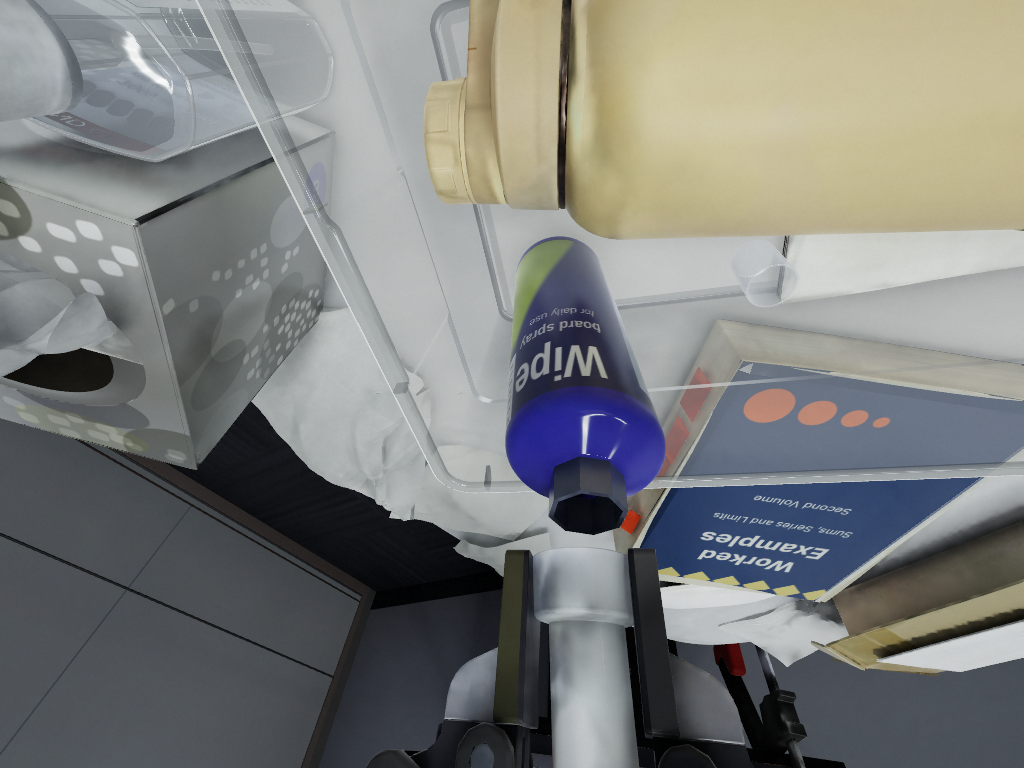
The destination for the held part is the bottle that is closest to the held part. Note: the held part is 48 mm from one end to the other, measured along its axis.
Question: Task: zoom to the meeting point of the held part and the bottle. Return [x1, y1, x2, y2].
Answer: [360, 358, 770, 768]
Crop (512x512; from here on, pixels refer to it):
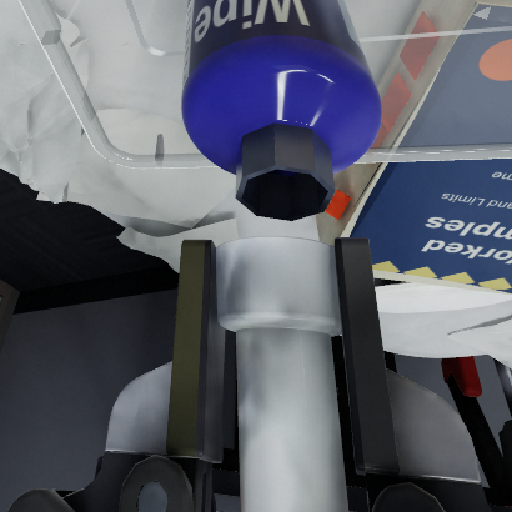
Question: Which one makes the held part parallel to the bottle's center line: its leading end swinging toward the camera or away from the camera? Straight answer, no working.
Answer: away
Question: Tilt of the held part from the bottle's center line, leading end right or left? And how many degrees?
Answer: 0°
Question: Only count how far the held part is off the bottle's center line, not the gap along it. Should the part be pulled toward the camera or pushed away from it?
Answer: pulled
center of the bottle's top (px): [284, 194]
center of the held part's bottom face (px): [277, 252]
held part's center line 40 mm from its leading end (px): [284, 483]
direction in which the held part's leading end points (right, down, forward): [0.06, -0.81, 0.59]
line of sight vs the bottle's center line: 57°
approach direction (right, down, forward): [0.10, -0.65, 0.75]
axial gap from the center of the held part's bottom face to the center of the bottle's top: 9.7 mm
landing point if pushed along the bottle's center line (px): [276, 213]
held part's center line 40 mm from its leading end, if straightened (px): [283, 480]
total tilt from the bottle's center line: 13°
